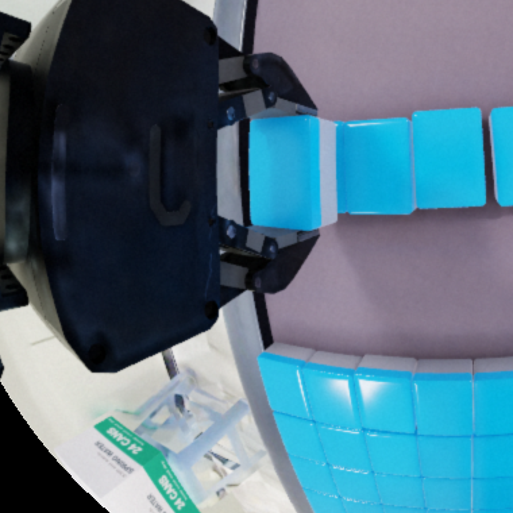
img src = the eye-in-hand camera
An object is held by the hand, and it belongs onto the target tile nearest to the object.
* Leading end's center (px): (306, 172)
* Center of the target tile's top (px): (313, 167)
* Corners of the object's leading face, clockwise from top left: (279, 125), (336, 121), (338, 222), (280, 218)
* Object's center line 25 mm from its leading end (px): (278, 172)
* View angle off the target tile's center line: 26°
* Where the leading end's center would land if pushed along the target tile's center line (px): (317, 171)
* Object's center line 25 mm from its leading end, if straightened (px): (282, 173)

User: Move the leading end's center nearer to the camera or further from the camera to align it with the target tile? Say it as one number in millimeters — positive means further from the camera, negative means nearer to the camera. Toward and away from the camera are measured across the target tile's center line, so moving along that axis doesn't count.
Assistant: 1.9

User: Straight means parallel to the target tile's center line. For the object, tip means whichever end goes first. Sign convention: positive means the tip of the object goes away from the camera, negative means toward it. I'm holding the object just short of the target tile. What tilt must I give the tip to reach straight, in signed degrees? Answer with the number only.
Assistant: 4
